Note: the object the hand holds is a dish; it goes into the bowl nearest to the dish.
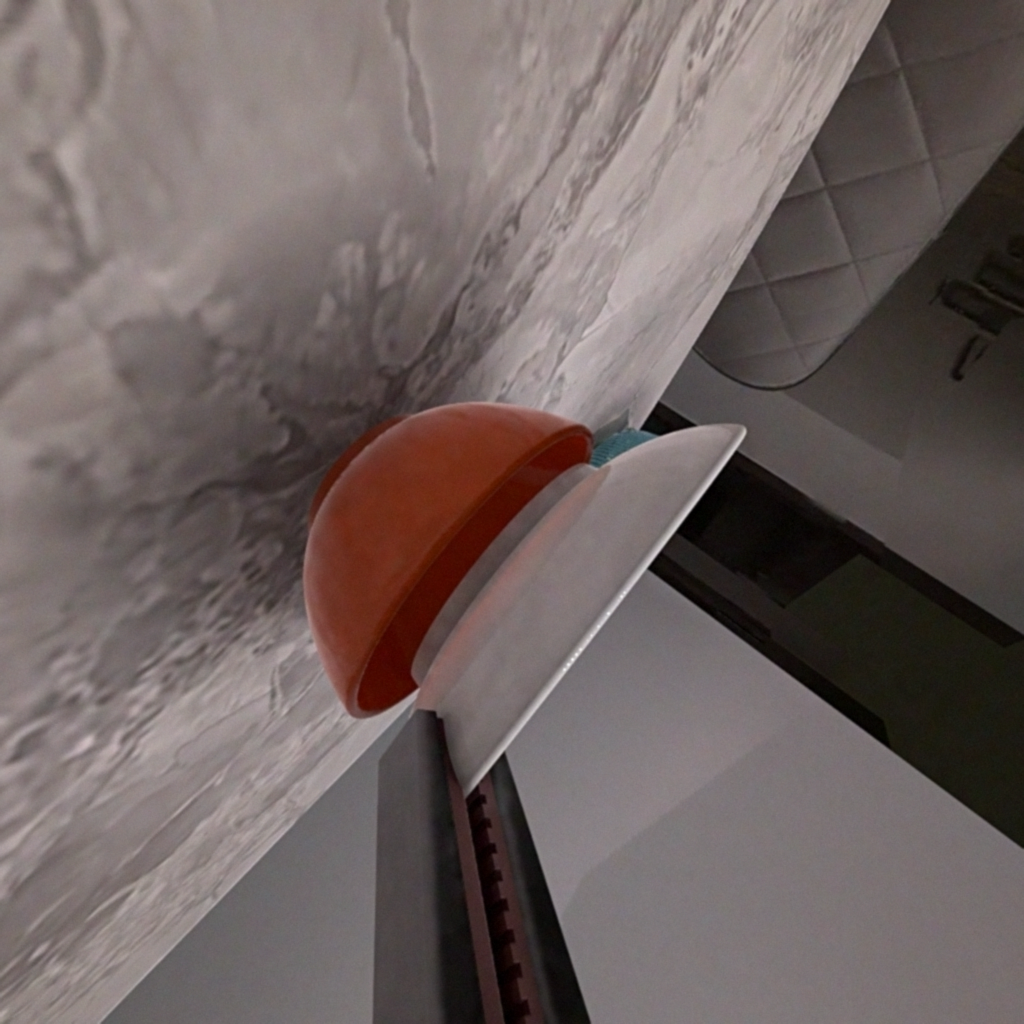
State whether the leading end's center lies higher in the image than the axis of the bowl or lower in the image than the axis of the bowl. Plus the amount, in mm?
Higher, 4.9 mm
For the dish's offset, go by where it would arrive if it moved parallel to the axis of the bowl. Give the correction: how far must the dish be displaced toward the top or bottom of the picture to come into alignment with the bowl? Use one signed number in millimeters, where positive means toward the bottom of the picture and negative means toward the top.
+4.9 mm
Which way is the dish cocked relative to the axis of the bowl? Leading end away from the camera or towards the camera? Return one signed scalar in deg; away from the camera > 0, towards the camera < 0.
-1
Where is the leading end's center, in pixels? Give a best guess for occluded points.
(506, 572)
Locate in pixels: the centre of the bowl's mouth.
(488, 576)
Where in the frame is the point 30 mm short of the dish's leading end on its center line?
(579, 631)
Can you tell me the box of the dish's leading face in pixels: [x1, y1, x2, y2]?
[410, 462, 589, 679]
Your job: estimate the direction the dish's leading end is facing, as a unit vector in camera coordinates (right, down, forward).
[-0.76, -0.60, 0.24]
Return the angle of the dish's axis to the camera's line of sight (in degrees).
80°
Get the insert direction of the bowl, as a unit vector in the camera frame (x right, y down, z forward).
[-0.77, -0.59, 0.25]
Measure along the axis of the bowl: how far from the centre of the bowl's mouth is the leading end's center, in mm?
4.0 mm
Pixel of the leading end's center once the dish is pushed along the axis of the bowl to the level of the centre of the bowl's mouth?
(497, 564)
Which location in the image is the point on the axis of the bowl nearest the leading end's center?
(497, 583)
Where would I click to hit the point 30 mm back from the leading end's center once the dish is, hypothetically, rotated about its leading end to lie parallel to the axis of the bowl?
(580, 631)
